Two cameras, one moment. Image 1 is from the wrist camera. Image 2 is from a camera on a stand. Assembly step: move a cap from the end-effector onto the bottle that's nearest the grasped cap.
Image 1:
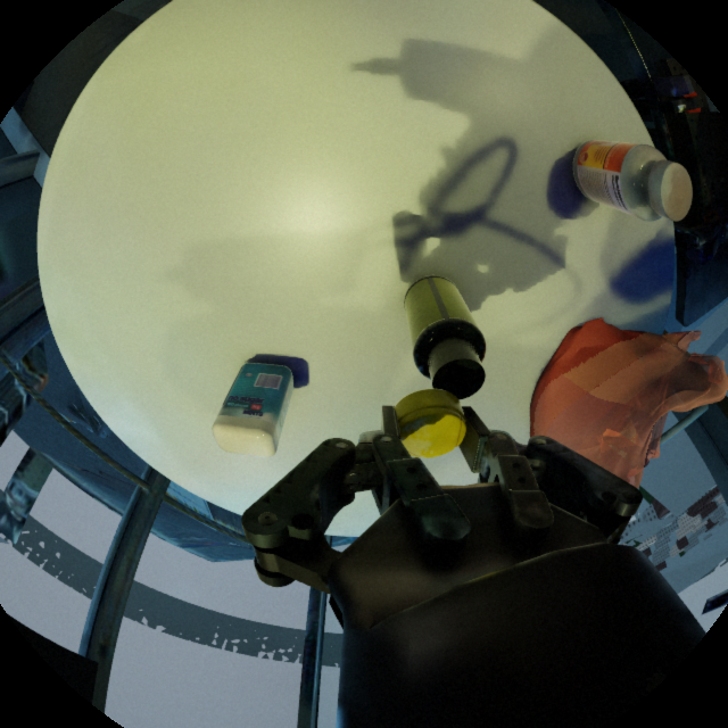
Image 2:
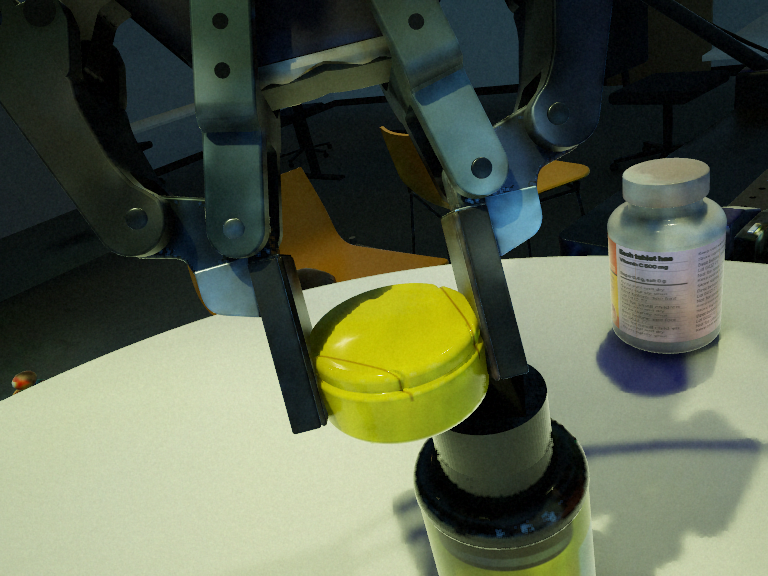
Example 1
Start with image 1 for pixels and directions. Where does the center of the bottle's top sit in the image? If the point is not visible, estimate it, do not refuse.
(459, 380)
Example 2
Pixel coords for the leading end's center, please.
(426, 414)
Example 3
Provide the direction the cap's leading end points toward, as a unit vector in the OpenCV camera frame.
[0.01, -0.62, 0.78]
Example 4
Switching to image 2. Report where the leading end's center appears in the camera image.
(404, 384)
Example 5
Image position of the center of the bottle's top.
(483, 391)
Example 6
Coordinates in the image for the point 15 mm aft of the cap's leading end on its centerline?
(392, 331)
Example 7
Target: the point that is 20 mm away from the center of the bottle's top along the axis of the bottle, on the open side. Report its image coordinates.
(472, 329)
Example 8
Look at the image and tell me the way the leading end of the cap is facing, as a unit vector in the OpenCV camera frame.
[0.20, 0.87, 0.46]
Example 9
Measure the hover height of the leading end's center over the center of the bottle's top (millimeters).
17.2 mm
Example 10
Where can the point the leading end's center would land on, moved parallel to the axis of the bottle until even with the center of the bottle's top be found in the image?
(418, 438)
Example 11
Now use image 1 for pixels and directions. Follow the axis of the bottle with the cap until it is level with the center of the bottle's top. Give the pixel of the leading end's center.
(423, 393)
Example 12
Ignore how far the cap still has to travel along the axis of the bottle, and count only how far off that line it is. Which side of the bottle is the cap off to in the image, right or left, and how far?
Left, 22.6 mm
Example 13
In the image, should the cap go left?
No
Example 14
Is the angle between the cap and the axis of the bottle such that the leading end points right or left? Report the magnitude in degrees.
Left, 0.8°
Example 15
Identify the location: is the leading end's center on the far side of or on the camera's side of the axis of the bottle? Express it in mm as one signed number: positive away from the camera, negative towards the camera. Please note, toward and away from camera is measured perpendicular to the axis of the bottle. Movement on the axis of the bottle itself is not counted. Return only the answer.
+3.0
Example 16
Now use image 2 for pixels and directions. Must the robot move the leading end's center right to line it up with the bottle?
Yes
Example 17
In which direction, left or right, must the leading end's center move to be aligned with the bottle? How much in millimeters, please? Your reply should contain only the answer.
Right, 19.0 mm
